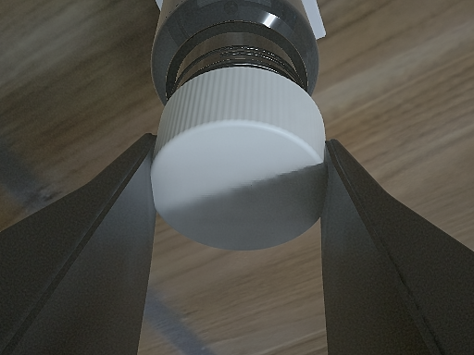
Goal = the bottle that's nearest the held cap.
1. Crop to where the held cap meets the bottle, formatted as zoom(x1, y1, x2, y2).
zoom(80, 0, 350, 270)
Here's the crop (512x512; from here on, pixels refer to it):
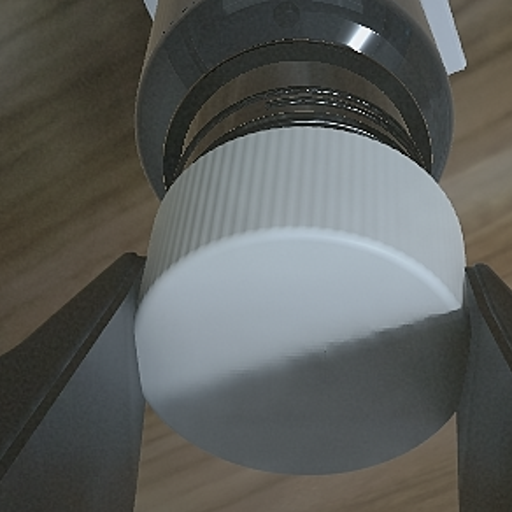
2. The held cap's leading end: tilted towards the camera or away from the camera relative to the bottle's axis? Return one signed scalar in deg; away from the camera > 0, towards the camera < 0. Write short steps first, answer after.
If it were straight, the held cap would be seen about 33° from end-on
It's seen about 39° from end-on
Its tail end leans 39 - 33 = 6° away from the camera, so its leading end points towards the camera
So: -6
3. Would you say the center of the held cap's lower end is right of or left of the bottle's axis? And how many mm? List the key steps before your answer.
Leading end at (306, 259), bottle at (302, 240)
Gap along the axis ≈ 4.7 mm
Pushed straight on, it lands at (305, 239)
Its miss has a component of 2.6 px right
Scale that way ≈ 8.1 px/mm
Offset = 2.6 / 8.1 = 0.3 mm
So: 0.3 mm right
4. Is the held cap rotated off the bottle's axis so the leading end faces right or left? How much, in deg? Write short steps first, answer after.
Leading end at (306, 259)
10 mm back along its center line: (303, 315)
If it were straight, that would be at (310, 308)
The difference has a component of 7.5 px left
At about 8.89 px/mm, that's 7.5 / 8.89 = 0.8 mm
Its tail end leans asin(0.8 / 10) = 5° that way, so its leading end points right
So: 5° right
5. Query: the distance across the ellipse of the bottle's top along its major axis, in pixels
269
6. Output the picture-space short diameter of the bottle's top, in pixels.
230
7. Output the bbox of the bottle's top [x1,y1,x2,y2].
[168, 115, 436, 346]
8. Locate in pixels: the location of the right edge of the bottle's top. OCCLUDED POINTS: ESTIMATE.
(438, 230)
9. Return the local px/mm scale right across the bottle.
8.1
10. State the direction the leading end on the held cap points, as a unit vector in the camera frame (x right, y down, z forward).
[0.04, -0.69, 0.72]
